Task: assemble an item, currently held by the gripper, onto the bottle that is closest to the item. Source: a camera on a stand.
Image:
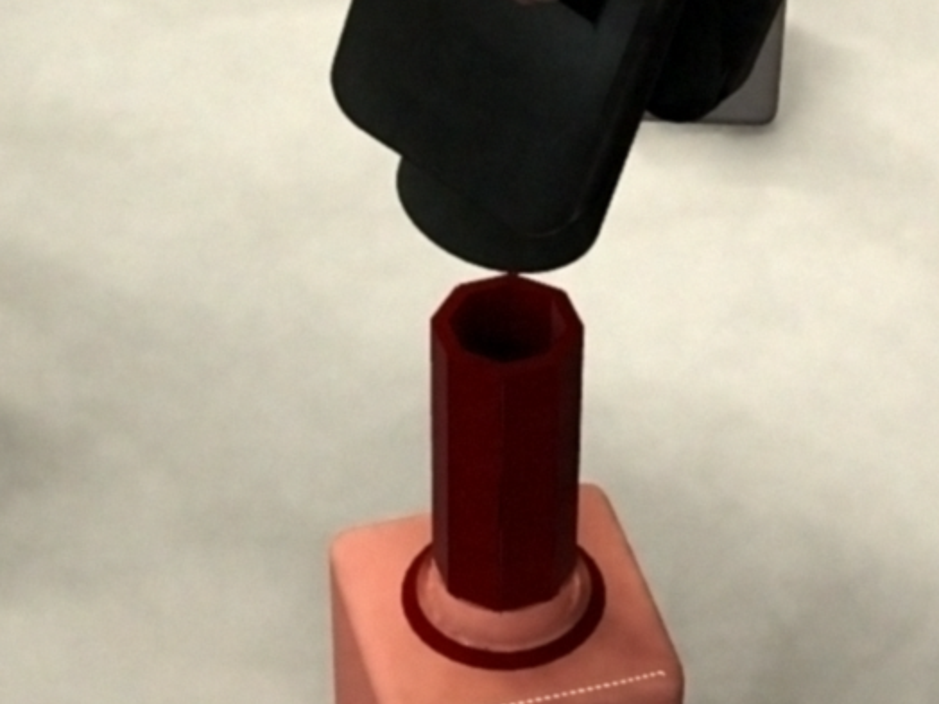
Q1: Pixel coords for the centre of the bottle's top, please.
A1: [507, 323]
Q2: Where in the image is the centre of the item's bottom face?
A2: [498, 200]
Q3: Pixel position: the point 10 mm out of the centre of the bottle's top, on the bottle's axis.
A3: [508, 230]
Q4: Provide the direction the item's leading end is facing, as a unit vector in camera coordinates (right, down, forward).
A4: [-0.26, 0.71, 0.66]
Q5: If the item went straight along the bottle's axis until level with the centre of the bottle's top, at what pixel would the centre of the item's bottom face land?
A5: [497, 333]
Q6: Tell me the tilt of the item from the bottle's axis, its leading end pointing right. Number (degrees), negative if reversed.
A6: -13.5
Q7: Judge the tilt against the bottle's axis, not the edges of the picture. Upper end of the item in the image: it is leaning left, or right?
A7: right
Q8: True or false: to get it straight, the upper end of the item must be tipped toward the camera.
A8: False
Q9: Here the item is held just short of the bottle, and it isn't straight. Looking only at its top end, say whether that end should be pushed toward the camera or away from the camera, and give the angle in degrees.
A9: Away from the camera, 3.3°
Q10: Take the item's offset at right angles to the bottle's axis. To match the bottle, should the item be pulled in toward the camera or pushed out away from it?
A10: Pushed out
